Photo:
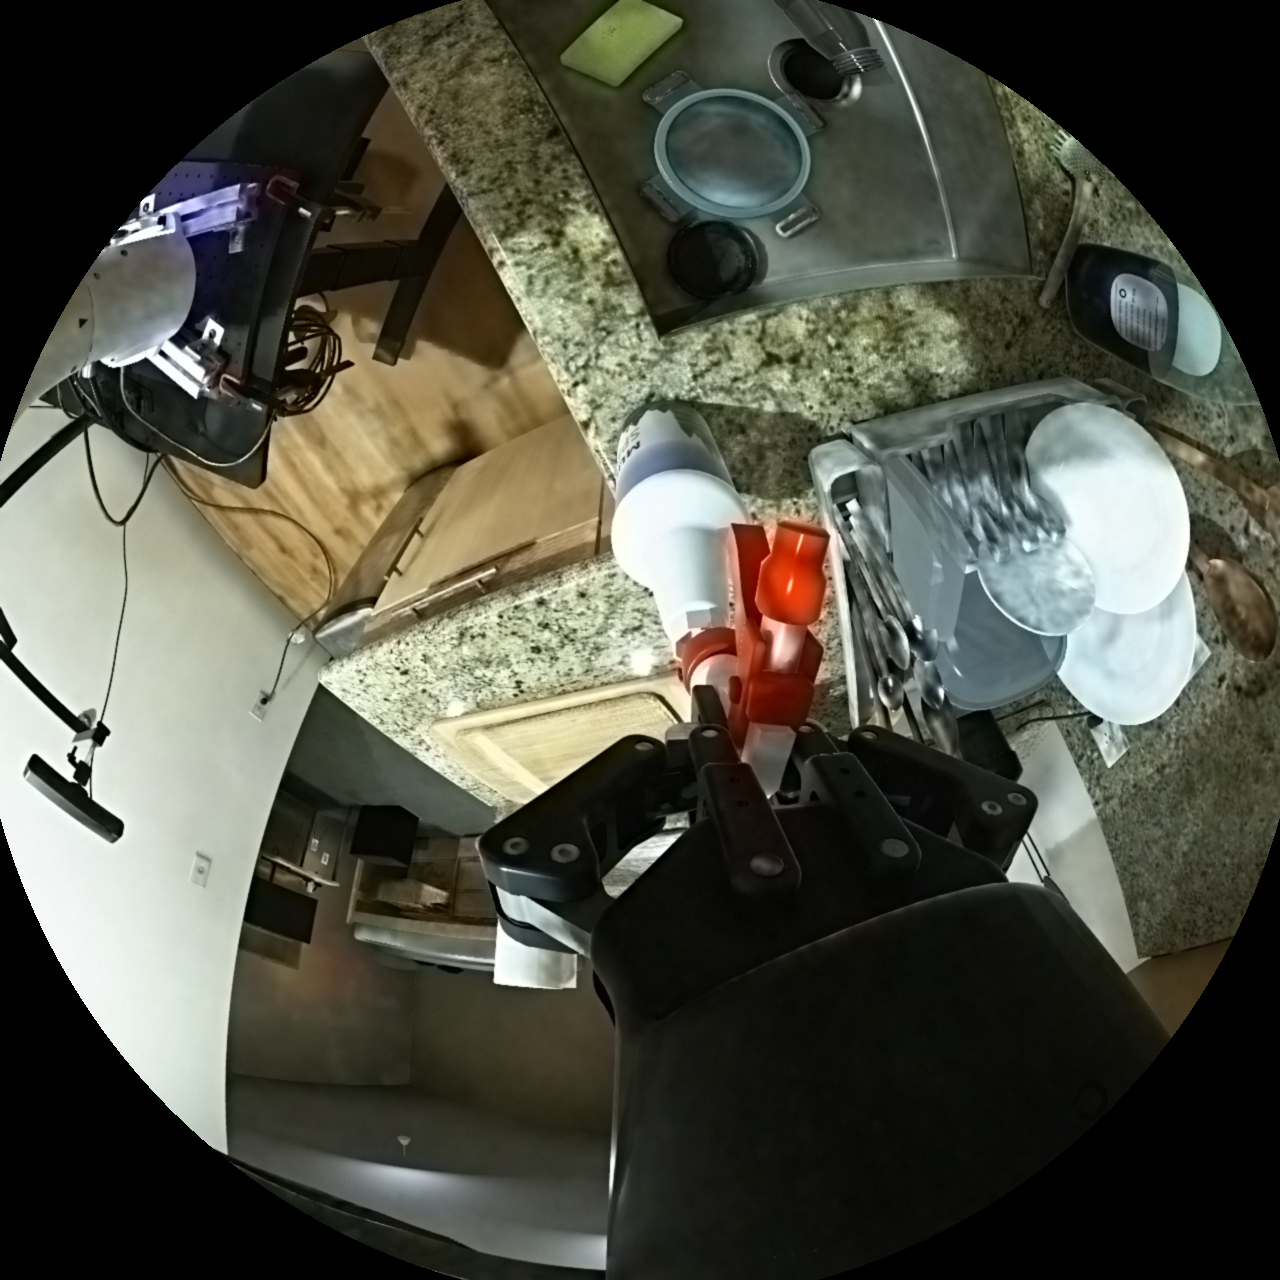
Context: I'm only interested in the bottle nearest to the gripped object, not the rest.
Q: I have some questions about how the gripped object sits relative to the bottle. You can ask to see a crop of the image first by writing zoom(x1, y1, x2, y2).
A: zoom(560, 540, 840, 820)
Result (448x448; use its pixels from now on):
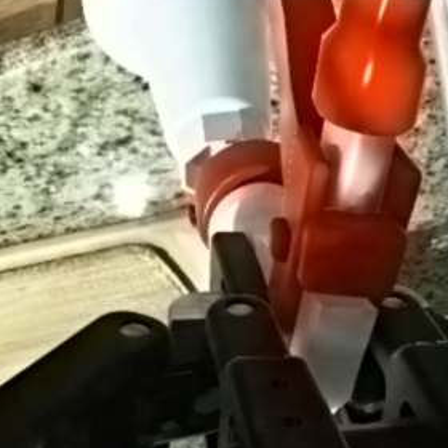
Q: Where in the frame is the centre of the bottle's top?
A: x=225, y=171
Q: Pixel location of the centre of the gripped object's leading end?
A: x=253, y=192
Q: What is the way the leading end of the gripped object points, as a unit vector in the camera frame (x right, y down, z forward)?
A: [0.01, -0.46, 0.89]
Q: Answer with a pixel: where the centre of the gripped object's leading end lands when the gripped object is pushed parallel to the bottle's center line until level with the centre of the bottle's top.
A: x=248, y=166
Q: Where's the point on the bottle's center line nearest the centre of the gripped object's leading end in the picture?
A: x=229, y=198
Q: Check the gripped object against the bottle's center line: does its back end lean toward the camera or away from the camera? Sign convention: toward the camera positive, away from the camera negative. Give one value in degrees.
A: 19.5
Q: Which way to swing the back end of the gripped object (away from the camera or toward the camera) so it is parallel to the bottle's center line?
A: away
